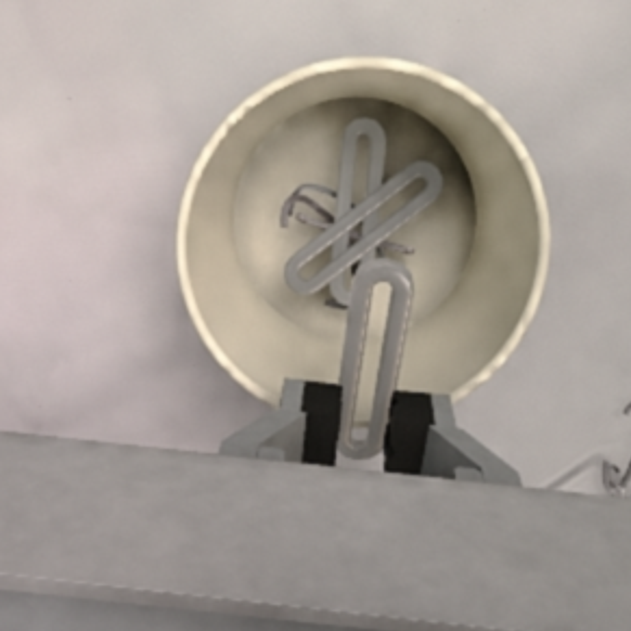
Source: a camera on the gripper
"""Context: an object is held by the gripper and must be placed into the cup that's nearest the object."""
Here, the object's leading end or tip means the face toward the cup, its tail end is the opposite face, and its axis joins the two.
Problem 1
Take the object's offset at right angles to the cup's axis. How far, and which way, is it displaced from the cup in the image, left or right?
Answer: 2.3 mm right

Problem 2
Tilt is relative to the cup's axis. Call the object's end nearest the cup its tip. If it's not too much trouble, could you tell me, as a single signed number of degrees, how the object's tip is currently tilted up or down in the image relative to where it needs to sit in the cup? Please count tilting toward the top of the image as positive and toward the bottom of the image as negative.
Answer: +20°

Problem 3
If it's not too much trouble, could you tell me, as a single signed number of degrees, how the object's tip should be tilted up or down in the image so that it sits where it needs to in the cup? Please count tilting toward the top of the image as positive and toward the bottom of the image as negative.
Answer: -20°

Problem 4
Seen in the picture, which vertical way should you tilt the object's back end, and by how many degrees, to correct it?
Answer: Up, 20°

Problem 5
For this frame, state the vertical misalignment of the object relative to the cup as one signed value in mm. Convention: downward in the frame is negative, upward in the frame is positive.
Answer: -24.0 mm

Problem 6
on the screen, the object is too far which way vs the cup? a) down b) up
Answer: a
